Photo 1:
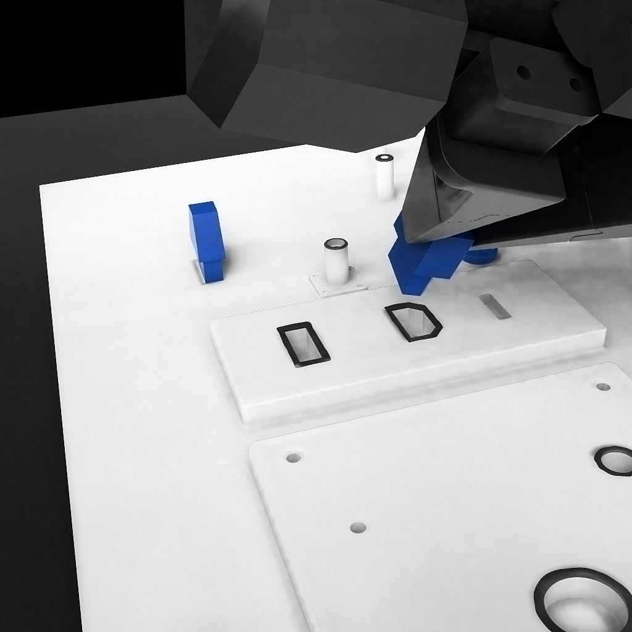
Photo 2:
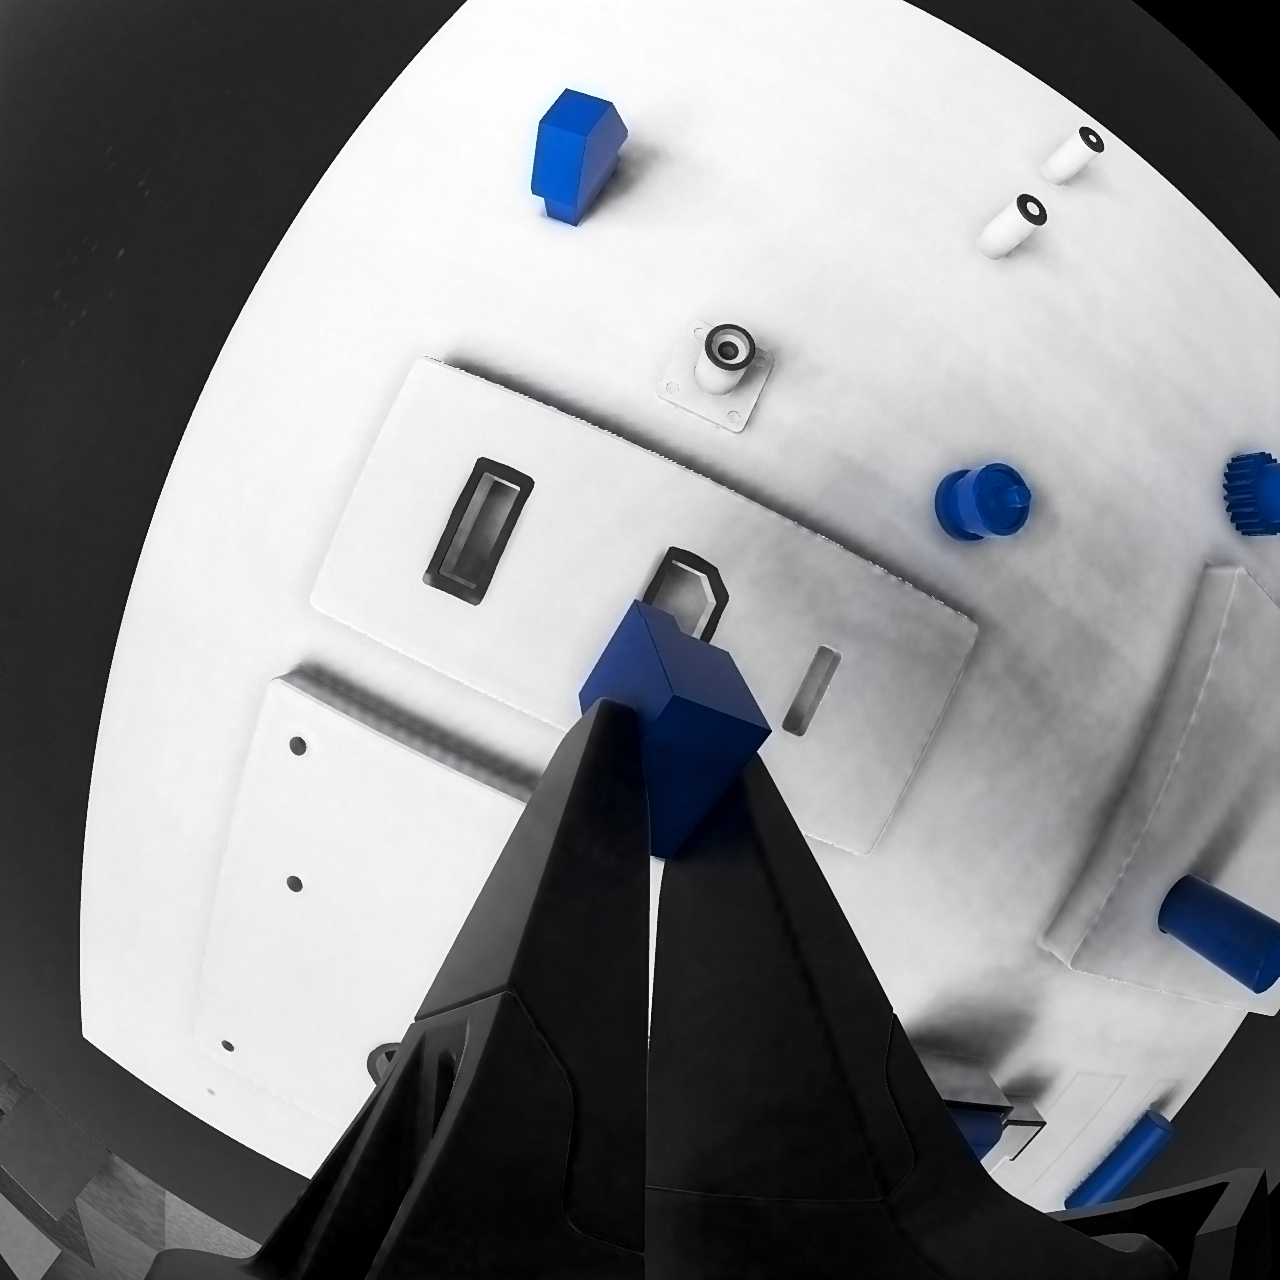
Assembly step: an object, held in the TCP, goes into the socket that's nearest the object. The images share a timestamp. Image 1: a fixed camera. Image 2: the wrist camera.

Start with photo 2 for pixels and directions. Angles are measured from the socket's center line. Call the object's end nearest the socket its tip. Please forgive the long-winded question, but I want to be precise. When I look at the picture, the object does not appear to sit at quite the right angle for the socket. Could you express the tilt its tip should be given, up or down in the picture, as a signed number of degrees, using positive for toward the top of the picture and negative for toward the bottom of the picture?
-25°

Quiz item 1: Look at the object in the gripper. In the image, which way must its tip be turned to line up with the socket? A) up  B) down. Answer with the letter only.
B

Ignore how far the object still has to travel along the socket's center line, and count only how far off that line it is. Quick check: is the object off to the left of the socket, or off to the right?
It's off to the left.

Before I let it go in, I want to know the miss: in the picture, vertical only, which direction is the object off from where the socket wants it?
Down

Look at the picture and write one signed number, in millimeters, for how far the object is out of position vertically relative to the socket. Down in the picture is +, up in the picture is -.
+3.9 mm

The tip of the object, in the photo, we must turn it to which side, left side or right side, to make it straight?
right

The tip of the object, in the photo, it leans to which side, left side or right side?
left

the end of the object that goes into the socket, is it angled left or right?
left
